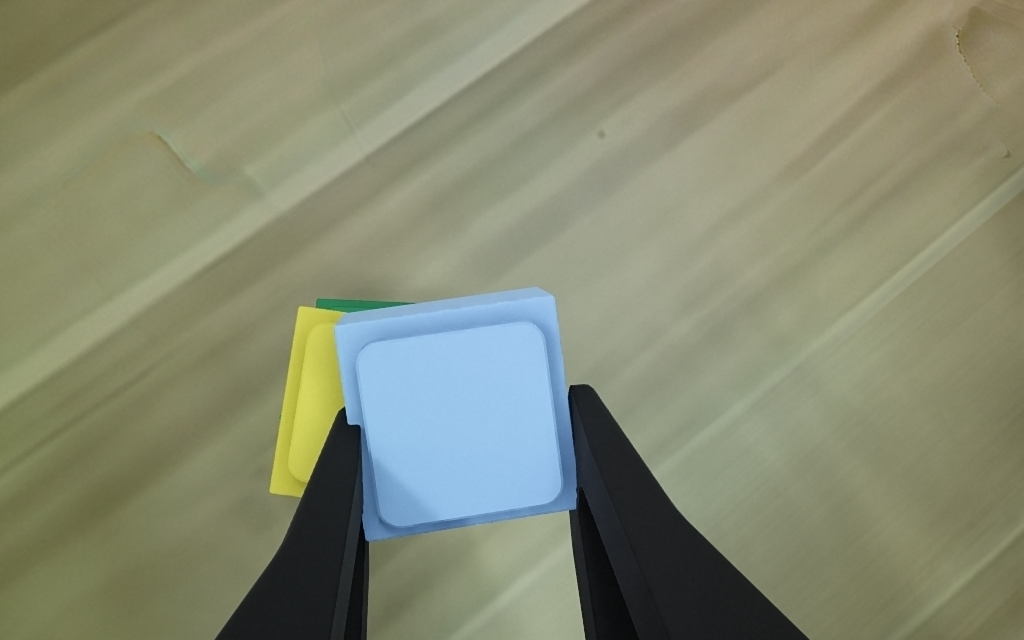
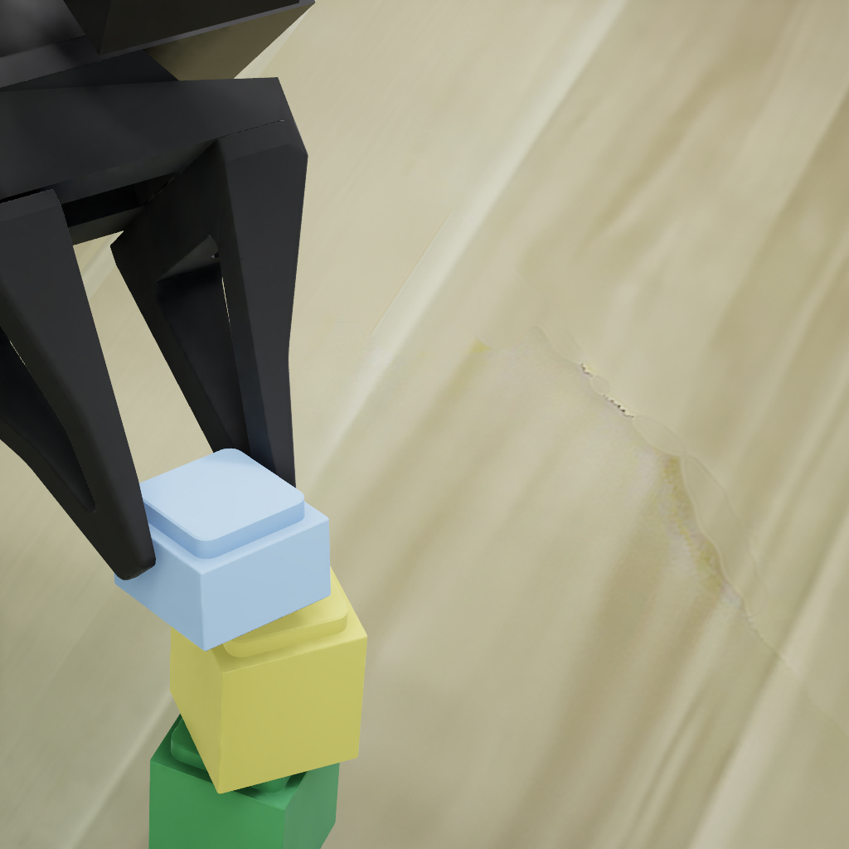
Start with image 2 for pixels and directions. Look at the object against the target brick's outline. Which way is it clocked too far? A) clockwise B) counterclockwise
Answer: B

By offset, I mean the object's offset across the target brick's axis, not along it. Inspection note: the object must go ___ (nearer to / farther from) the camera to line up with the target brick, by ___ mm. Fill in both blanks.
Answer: Farther from, 8 mm

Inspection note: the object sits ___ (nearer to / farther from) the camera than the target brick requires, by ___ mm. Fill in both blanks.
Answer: Nearer to, 8 mm

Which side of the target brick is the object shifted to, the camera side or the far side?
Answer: The camera side, 8 mm.

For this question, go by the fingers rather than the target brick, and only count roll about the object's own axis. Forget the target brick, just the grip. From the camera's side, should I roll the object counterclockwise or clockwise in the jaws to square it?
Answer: clockwise

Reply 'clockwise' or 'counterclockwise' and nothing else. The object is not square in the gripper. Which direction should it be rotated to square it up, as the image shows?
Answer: clockwise

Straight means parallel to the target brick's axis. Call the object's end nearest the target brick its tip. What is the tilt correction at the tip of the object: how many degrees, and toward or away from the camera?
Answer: 12° away from the camera

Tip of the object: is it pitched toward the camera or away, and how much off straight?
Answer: Toward, 12°

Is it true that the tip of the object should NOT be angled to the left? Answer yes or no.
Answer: no

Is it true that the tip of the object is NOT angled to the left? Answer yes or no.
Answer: yes

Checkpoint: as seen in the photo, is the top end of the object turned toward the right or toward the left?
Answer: left

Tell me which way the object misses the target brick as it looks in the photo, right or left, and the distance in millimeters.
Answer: Left, 10 millimeters
